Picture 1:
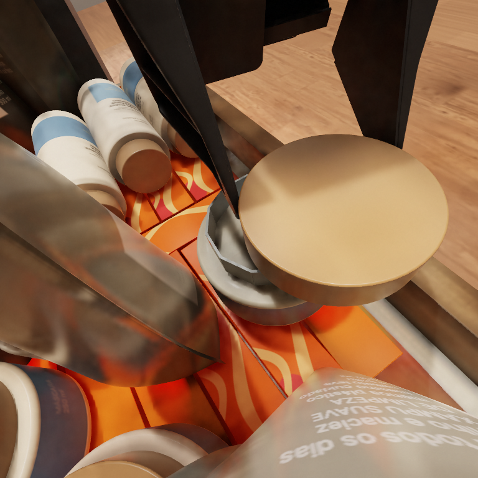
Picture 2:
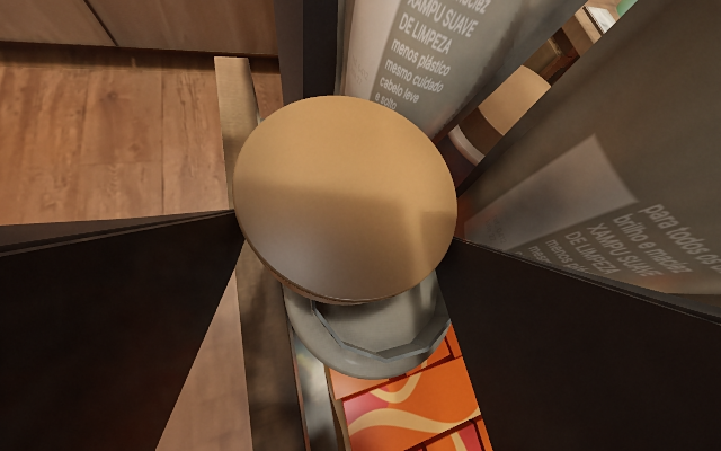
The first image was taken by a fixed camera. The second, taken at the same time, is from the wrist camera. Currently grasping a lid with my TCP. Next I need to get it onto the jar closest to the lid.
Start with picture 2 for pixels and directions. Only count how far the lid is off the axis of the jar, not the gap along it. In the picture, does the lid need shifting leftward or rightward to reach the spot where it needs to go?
It needs shifting rightward.

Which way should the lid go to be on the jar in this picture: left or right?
right

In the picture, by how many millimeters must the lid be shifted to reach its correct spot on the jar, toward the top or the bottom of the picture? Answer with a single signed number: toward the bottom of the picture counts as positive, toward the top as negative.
+25 mm

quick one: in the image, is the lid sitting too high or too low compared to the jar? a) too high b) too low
a
